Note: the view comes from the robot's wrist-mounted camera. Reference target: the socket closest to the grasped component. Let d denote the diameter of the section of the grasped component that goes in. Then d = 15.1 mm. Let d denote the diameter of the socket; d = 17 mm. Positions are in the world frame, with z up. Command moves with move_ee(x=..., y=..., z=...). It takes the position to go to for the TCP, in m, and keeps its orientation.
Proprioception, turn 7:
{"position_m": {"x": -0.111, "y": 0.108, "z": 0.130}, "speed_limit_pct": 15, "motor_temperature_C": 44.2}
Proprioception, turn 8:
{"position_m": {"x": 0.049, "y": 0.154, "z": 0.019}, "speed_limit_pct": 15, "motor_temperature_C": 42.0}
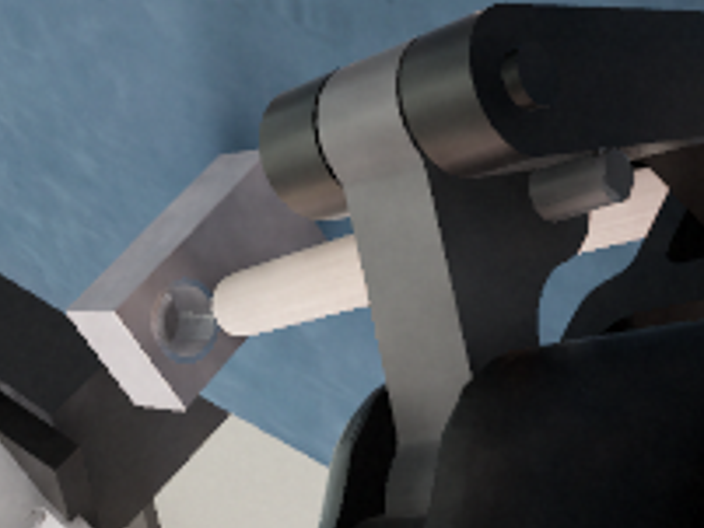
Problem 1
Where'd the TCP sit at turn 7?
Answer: {"x": -0.111, "y": 0.108, "z": 0.130}

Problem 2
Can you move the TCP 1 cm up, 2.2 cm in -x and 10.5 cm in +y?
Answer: move_ee(x=0.027, y=0.259, z=0.029)
